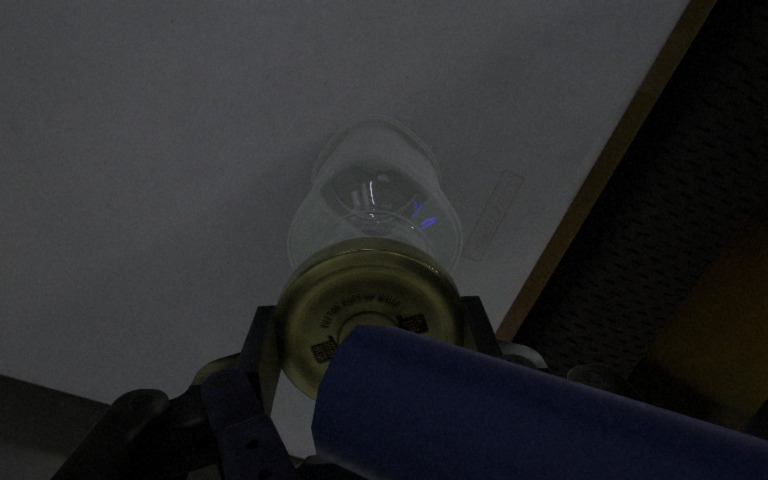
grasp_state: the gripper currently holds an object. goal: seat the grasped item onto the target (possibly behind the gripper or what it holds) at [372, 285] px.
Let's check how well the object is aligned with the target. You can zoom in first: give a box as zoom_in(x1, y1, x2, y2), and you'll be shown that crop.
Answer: zoom_in(240, 90, 610, 460)
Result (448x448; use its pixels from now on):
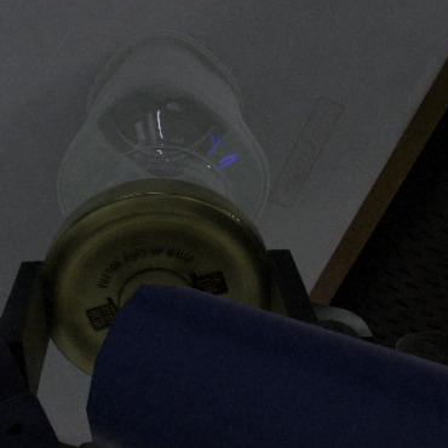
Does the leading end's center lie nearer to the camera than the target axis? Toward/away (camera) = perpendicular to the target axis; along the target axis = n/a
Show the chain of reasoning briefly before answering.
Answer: Leading end at x=157, y=280, target at x=160, y=237
Gap along the axis ≈ 42.1 mm
Pushed straight on, it lands at x=159, y=213
Its miss has a component of 23.2 px nearer to the camera
Scale that way ≈ 2.47 px/mm
Offset = 23.2 / 2.47 = 9.4 mm
Answer: Yes
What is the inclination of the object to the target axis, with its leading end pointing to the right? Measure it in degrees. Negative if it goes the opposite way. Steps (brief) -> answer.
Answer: Leading end at x=157, y=280
10 mm back along its center line: x=157, y=299
If it were straight, that would be at x=157, y=300
The difference has a component of 0.6 px to the right
At about 3.62 px/mm, that's 0.6 / 3.62 = 0.2 mm
Its back end leans asin(0.2 / 10) = 1° that way, so its leading end points to the left
Answer: -1
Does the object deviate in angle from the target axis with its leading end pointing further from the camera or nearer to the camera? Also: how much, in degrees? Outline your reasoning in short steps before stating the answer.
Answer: If it were straight, the object would be seen about 34° from end-on
It's seen about 32° from end-on
Its back end leans 34 - 32 = 2° nearer to the camera, so its leading end points further from the camera
Answer: Further, 2°
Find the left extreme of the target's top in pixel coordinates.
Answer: x=80, y=235
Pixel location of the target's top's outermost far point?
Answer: x=158, y=303
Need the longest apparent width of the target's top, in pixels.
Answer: 157 px
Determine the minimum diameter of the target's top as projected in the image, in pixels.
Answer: 137 px
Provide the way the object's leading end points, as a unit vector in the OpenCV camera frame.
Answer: [-0.03, -0.39, 0.92]
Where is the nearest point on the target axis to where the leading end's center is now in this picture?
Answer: x=159, y=307
